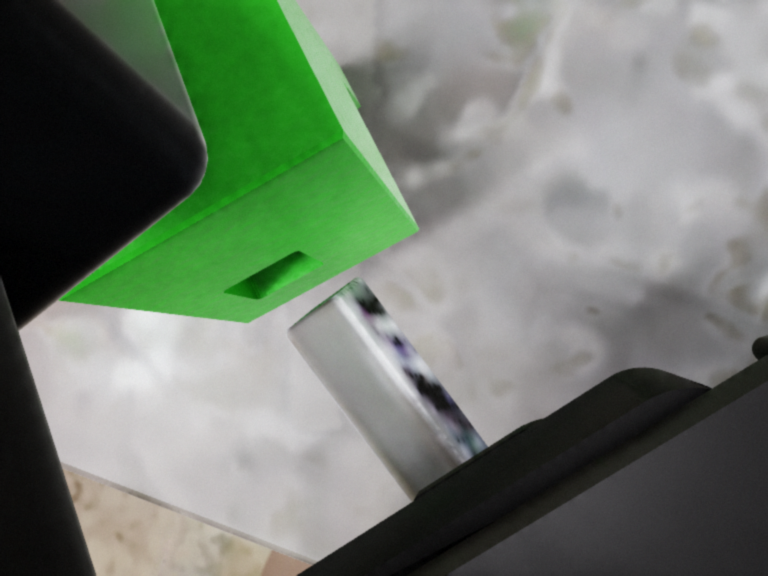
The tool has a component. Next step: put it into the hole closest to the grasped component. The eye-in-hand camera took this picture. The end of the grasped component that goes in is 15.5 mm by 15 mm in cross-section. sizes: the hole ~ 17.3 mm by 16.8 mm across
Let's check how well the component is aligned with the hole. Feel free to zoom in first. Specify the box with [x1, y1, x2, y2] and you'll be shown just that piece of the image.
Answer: [110, 80, 560, 530]
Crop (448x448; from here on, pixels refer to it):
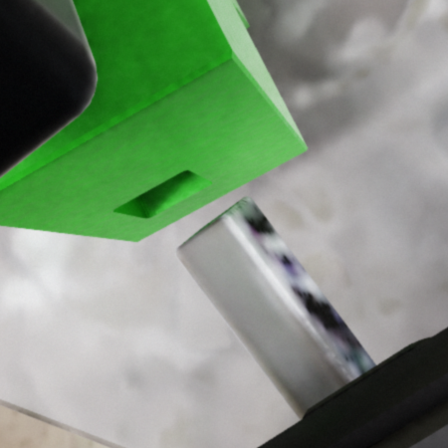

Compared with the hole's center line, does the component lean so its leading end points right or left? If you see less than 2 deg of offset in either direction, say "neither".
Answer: left

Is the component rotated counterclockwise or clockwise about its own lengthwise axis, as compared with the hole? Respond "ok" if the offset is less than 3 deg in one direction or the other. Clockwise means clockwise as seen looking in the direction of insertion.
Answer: counterclockwise

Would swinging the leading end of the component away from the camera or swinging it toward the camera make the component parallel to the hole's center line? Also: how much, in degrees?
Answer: away, 14 deg

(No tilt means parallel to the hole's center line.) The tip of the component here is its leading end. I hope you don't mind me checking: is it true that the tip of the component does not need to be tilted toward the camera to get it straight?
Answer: Yes

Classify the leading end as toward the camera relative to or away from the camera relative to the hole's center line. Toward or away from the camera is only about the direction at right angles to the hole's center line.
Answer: away
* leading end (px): (211, 221)
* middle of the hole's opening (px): (165, 196)
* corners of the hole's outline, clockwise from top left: (110, 211), (186, 169), (214, 182), (147, 219)
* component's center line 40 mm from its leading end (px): (328, 375)
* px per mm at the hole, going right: 5.0
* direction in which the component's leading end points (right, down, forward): [-0.60, -0.80, -0.07]
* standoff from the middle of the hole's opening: 8.3 mm
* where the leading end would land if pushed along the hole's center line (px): (194, 185)
